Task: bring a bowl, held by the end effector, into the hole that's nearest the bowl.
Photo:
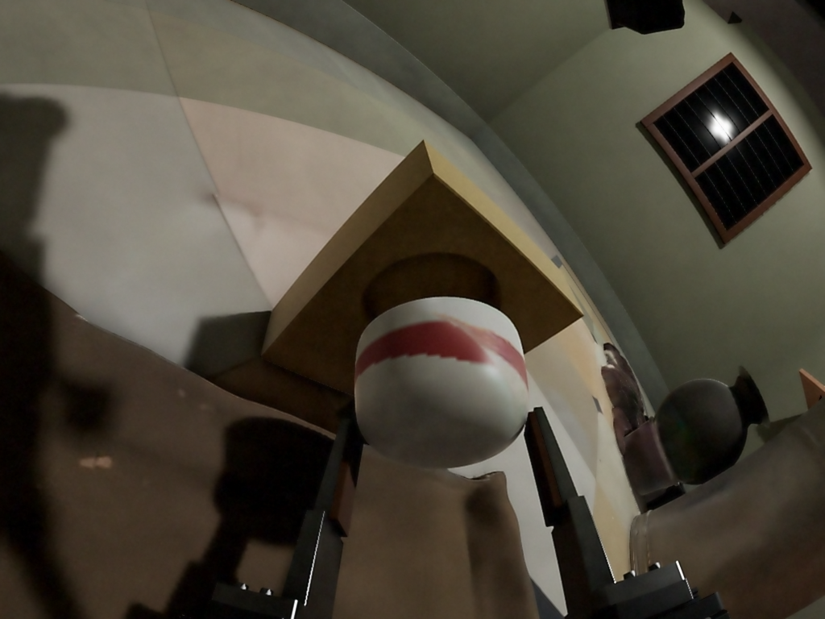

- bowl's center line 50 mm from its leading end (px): [445, 453]
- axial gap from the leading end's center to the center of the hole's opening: 32.2 mm
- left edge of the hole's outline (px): [361, 320]
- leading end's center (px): [438, 353]

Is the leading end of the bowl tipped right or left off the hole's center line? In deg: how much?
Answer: right, 3°

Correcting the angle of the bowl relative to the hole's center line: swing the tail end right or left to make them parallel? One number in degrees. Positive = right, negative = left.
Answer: 3
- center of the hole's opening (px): [431, 309]

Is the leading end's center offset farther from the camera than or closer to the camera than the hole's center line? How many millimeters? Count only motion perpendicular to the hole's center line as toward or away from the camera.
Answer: closer, 3.2 mm

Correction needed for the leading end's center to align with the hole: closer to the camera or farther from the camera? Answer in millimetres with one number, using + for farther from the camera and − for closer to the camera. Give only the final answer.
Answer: 3.2
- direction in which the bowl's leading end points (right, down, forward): [-0.01, -0.72, 0.69]
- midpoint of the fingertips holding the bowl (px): [442, 430]
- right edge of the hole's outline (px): [502, 299]
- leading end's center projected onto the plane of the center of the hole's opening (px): [431, 305]
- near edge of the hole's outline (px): [423, 253]
